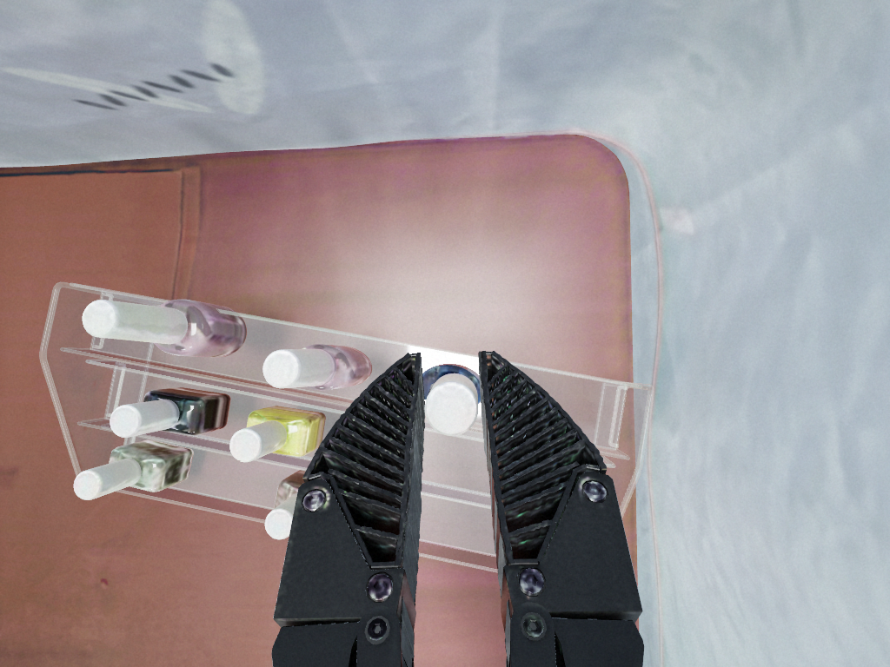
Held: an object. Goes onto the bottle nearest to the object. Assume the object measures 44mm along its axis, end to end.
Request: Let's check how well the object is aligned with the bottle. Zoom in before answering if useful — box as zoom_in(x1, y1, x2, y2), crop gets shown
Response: zoom_in(390, 350, 500, 460)
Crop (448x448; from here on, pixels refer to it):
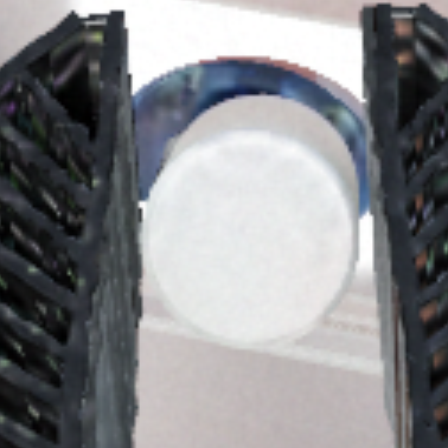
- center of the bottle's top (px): (221,185)
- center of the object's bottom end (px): (261,190)
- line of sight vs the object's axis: 4°
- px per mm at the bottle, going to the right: 10.8
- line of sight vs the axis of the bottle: 6°
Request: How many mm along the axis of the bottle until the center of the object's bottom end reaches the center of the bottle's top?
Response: Unclear from nearly end-on: roughly 0 to 17 mm. A look from the side would help.
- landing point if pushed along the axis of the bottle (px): (263,186)
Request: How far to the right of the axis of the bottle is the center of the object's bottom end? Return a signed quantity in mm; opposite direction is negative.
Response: 3.9
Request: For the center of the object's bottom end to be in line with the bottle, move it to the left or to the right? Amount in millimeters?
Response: 3.9 mm left
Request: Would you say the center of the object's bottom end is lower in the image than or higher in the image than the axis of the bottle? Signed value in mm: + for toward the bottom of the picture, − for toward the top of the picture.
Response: 0.1
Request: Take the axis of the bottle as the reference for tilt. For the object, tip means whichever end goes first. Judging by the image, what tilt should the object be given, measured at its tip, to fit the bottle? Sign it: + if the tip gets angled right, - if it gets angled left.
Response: 2°
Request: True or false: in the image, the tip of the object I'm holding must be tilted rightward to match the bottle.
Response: True
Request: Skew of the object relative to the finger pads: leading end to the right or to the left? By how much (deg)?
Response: 0°
